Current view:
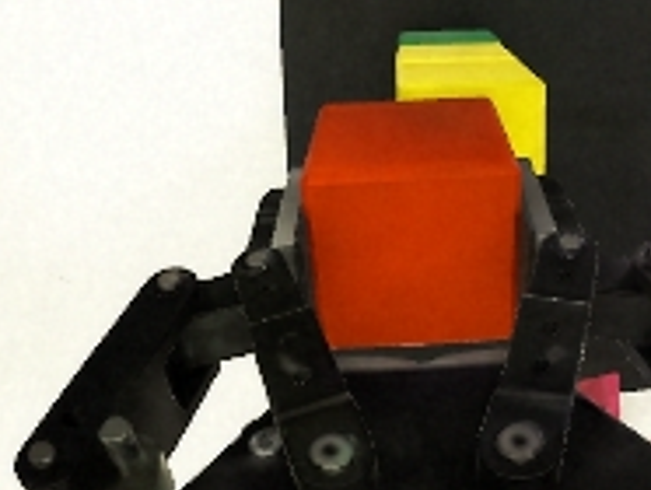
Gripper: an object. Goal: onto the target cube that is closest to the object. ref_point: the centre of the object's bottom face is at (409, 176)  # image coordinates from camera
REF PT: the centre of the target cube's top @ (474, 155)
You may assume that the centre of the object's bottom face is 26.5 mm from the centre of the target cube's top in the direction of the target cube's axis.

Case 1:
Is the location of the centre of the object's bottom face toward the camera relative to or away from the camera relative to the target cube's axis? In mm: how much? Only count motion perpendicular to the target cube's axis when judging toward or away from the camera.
5.7 mm toward
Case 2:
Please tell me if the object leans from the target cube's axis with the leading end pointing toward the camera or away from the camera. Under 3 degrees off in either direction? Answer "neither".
toward
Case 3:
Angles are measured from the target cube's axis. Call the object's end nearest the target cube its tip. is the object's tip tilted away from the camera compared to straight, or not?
no
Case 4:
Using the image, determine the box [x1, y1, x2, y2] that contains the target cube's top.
[400, 82, 545, 224]
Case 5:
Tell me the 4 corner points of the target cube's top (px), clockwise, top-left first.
(400, 86), (545, 82), (542, 218), (405, 224)
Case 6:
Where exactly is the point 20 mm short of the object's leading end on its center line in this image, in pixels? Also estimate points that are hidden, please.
(411, 208)
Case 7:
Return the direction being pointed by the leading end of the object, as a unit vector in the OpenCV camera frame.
[-0.04, -0.36, 0.93]
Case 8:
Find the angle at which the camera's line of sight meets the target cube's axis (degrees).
17.1
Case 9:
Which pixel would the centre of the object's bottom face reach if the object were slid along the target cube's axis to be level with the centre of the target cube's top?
(408, 152)
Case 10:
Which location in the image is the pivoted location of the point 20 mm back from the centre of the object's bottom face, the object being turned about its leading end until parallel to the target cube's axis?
(410, 199)
